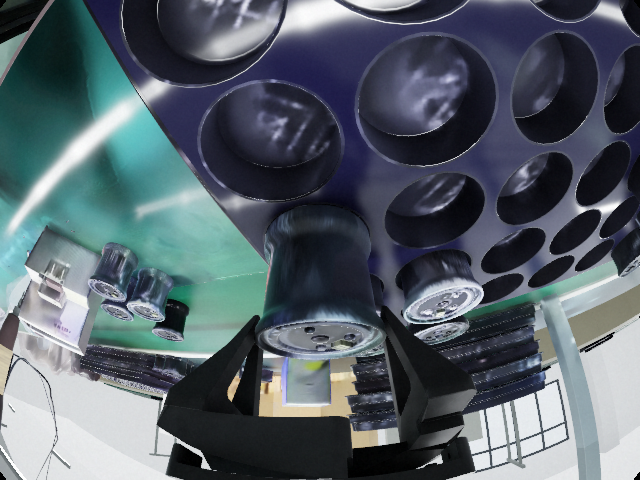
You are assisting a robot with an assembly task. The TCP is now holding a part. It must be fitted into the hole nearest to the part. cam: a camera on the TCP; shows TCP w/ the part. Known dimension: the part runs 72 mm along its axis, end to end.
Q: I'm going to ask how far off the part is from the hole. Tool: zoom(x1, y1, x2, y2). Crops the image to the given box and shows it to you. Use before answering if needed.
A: zoom(170, 170, 410, 410)
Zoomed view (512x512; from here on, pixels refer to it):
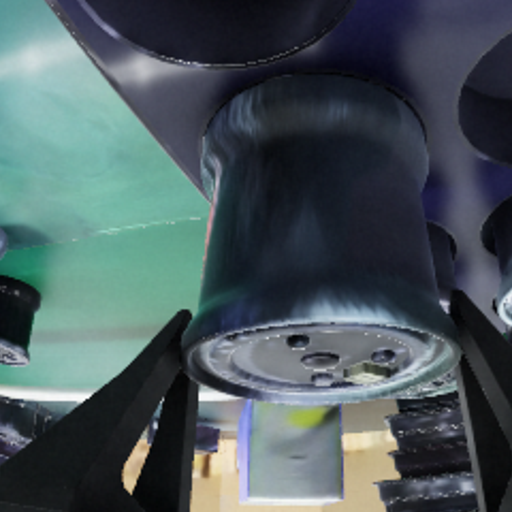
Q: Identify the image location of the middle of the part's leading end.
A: (314, 152)
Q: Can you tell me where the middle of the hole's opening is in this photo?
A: (315, 152)
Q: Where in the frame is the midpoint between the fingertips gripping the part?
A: (320, 316)
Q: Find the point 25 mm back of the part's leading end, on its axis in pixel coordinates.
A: (316, 217)
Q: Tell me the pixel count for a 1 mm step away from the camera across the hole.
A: 1.9
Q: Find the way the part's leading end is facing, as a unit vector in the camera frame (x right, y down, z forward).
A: [-0.03, -0.77, 0.63]
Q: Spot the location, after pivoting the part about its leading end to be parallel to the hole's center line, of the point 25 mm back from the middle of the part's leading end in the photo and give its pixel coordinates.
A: (315, 217)
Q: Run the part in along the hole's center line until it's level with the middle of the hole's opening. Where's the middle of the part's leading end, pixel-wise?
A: (314, 146)
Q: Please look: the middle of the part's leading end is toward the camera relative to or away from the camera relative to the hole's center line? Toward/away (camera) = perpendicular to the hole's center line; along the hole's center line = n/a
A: toward
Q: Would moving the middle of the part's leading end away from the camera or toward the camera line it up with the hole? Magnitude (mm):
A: 3.3 mm away
